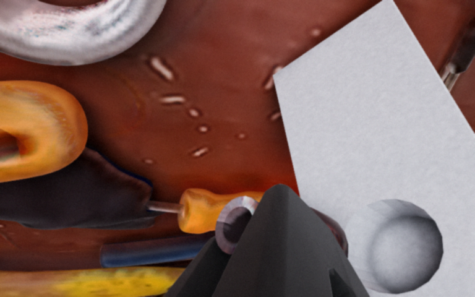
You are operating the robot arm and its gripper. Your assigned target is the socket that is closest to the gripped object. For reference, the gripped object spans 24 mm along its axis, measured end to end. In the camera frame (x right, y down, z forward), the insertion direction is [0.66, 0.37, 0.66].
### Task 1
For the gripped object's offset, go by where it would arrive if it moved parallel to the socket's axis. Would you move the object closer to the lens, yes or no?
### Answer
Yes
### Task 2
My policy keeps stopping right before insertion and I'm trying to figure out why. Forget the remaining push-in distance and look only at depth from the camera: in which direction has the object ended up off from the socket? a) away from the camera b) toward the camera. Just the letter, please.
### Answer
a
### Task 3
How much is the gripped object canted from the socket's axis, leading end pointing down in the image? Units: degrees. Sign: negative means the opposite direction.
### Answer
1
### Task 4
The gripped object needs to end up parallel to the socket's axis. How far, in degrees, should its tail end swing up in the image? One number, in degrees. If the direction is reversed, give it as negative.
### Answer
-1
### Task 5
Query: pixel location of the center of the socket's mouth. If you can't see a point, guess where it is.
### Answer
(387, 244)
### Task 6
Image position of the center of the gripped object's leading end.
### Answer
(313, 251)
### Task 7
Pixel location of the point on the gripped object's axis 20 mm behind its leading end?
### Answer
(256, 230)
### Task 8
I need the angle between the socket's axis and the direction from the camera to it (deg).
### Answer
22°
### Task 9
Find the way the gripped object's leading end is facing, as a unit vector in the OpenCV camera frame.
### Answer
[0.64, 0.38, 0.66]
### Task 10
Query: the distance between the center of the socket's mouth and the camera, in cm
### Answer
7.5 cm
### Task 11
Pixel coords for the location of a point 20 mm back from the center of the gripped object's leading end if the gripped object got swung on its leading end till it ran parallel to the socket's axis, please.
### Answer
(254, 231)
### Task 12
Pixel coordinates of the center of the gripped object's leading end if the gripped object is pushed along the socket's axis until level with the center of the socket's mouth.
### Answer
(324, 254)
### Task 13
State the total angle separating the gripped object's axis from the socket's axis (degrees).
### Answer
2°
